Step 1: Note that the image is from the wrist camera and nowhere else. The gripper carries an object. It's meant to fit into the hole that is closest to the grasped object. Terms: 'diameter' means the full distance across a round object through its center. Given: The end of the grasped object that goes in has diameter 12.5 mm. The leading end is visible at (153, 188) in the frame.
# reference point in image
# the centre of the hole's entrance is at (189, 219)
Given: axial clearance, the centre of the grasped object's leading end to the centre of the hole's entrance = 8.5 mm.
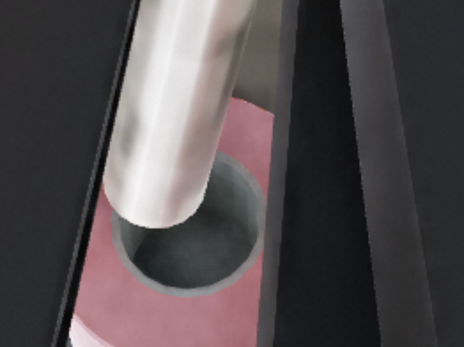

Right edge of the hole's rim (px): (259, 209)
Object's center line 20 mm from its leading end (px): (174, 94)
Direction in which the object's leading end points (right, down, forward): [-0.18, 0.71, 0.68]
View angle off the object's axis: 32°
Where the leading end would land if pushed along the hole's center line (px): (157, 216)
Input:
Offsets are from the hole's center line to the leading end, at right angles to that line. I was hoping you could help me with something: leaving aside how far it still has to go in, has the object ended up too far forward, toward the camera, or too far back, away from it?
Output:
back
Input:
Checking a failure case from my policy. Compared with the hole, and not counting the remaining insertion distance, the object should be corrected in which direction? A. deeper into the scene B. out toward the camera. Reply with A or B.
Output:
B
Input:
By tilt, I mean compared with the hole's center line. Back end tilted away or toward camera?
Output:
away
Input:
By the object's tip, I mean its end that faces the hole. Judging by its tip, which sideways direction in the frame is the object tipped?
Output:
Left
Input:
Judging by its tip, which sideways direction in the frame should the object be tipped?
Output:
Right
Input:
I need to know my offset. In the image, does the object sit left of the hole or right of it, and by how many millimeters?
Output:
Left of it, 4.1 mm
